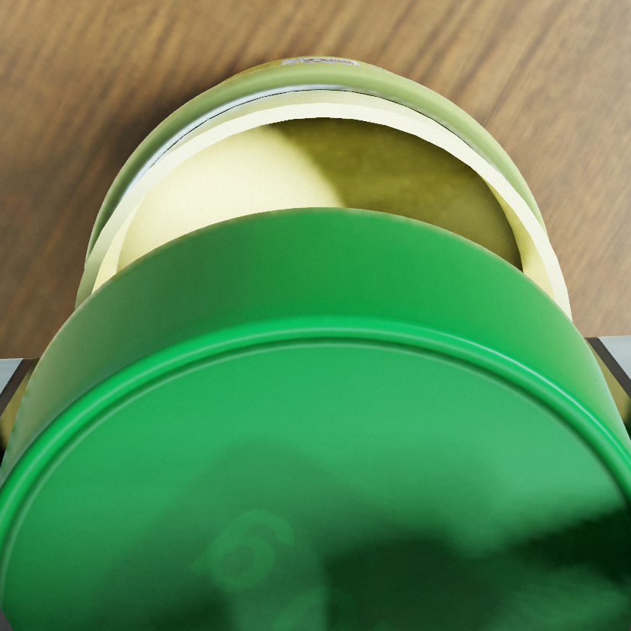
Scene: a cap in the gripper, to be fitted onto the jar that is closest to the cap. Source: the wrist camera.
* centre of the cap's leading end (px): (317, 488)
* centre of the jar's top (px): (322, 353)
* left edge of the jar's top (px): (68, 365)
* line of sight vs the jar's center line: 17.2°
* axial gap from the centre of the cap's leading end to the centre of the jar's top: 13 mm
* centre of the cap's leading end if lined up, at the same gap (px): (324, 387)

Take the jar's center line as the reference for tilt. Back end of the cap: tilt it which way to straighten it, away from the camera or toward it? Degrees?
Toward the camera, 12.1°

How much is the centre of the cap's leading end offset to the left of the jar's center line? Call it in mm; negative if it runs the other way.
1

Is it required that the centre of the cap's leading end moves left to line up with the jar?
no

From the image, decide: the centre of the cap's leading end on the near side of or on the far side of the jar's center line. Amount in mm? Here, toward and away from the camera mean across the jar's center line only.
far side, 12 mm
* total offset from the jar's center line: 12 mm
